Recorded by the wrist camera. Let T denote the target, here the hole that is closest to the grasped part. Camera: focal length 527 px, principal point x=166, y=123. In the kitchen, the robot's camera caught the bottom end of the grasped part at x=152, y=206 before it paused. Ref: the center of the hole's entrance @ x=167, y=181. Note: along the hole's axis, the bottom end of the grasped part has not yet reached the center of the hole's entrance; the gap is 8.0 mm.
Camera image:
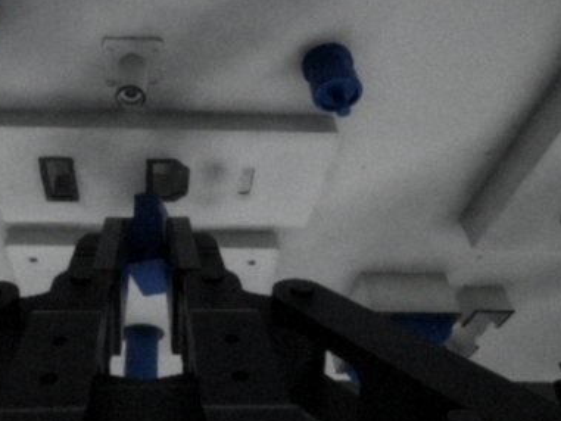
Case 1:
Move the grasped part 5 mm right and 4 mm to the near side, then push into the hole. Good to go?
No. Tilt the grasped part's rear end 2 deg to the near side, pivoting on its leading end. Then make that move, and push it straight in.
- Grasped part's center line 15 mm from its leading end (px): x=153, y=245
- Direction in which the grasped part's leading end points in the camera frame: [-0.02, -0.72, 0.70]
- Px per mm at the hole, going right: 2.9
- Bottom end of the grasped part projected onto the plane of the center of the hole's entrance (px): x=153, y=188
